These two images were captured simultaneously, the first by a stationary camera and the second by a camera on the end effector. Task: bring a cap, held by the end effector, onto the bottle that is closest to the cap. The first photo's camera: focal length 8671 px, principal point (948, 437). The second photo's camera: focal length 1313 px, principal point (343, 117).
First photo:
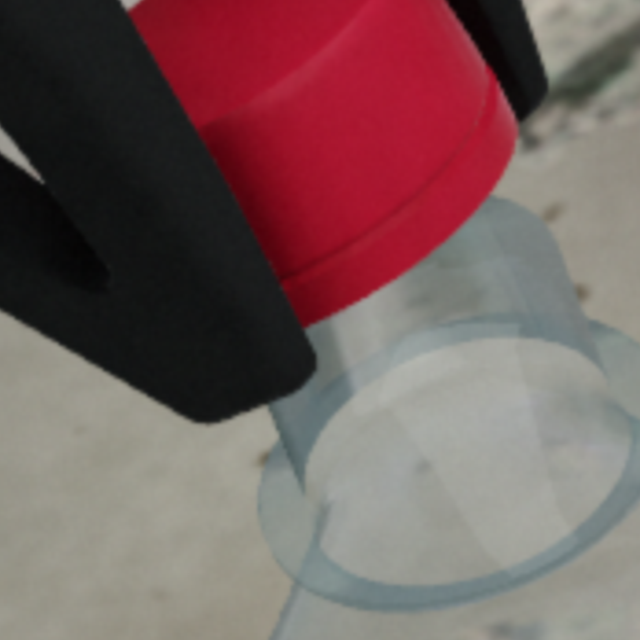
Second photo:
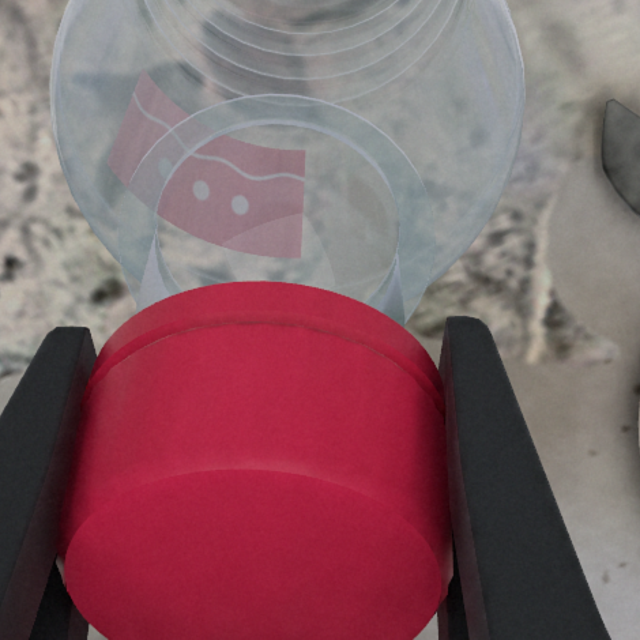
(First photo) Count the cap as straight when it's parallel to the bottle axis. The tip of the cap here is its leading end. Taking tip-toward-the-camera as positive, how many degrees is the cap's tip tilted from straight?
13 degrees
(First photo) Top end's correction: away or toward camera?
toward
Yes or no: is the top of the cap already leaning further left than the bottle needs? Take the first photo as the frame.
yes
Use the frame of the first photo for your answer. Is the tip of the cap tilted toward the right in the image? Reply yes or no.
yes
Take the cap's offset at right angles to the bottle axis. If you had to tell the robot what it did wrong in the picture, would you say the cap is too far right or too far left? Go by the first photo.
I'd say it's too far left.
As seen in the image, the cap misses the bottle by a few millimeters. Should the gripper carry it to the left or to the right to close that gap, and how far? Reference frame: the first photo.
To the right, 2.7 mm
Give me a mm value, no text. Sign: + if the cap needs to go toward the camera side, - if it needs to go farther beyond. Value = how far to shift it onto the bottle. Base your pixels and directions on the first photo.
3.0
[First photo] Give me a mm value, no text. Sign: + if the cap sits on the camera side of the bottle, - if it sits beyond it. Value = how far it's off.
-3.0
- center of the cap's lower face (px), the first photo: (332, 220)
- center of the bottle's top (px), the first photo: (402, 300)
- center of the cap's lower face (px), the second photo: (267, 407)
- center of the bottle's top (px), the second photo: (270, 325)
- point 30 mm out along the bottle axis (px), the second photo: (252, 546)
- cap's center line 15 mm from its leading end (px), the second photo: (255, 555)
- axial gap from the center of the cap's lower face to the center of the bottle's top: 0.0072 m
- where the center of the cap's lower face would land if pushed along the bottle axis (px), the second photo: (271, 362)
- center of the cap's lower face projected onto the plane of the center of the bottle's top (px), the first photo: (361, 291)
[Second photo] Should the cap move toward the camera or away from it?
toward
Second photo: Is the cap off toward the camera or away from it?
away
